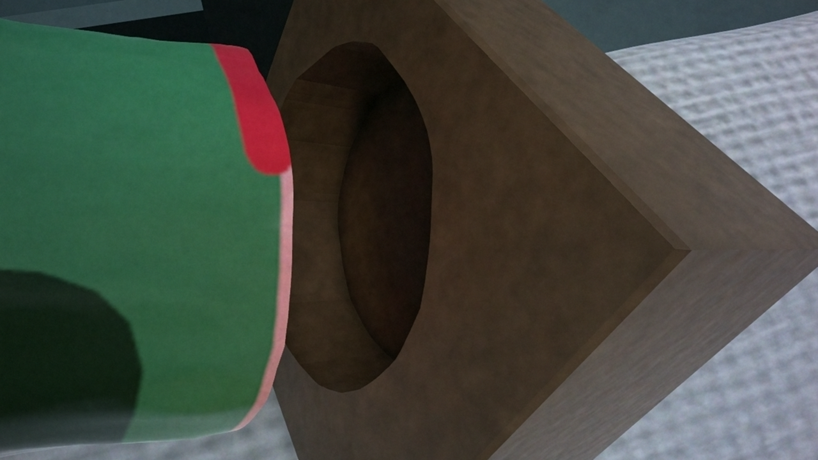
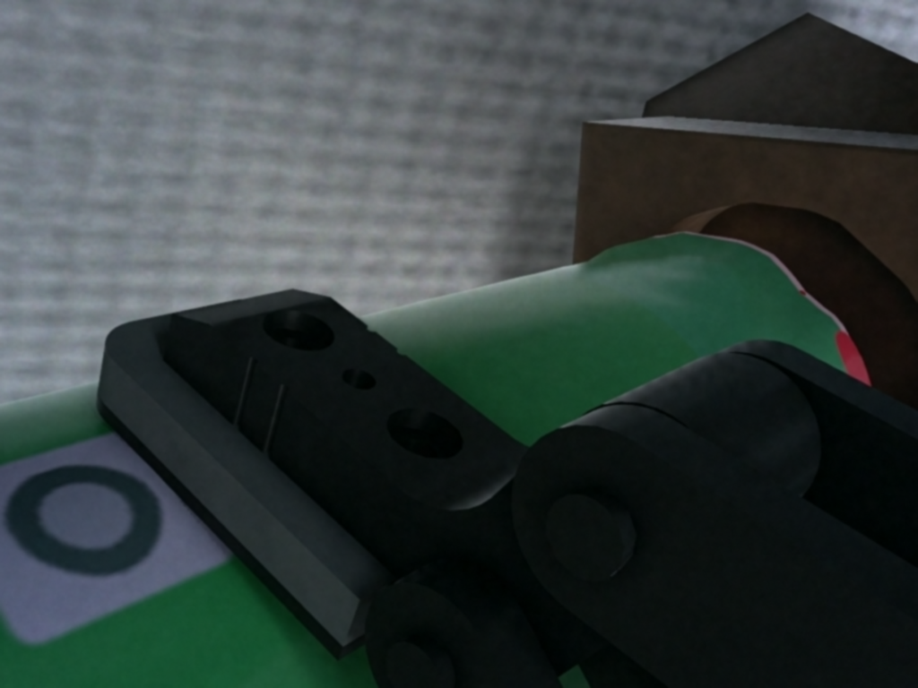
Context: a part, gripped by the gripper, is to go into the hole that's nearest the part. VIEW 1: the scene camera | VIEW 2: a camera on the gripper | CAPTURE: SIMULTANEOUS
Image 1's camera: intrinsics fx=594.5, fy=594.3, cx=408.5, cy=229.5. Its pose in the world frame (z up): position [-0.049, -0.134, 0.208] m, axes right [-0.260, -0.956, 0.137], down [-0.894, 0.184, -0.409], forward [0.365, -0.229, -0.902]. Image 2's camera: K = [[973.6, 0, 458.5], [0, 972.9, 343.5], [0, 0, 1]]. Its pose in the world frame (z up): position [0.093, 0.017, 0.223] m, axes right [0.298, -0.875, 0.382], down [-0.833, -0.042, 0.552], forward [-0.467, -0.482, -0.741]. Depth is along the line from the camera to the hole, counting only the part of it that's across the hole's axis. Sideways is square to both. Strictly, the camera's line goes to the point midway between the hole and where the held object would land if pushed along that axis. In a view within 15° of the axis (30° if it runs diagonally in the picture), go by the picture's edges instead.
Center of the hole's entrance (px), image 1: (327,216)
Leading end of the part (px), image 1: (221,237)
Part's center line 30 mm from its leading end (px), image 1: (42,237)
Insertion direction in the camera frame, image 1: [0.80, 0.02, 0.60]
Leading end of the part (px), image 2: (696,402)
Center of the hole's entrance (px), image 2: (757,368)
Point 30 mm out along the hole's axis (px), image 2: (700,401)
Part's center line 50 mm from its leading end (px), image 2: (564,471)
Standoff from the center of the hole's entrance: 23.1 mm
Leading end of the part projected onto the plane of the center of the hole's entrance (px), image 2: (740,376)
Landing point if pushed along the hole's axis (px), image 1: (325,238)
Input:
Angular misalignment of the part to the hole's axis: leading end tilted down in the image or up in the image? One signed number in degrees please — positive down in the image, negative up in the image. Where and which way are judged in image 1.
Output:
-1
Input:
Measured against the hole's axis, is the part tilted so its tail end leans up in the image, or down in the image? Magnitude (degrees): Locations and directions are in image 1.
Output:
Down, 1°
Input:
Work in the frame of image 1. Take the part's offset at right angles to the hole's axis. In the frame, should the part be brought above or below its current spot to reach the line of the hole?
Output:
Above
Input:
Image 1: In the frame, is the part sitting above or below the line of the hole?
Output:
Below
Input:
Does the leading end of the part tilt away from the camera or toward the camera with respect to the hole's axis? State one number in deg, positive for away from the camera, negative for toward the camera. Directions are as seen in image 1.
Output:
-1
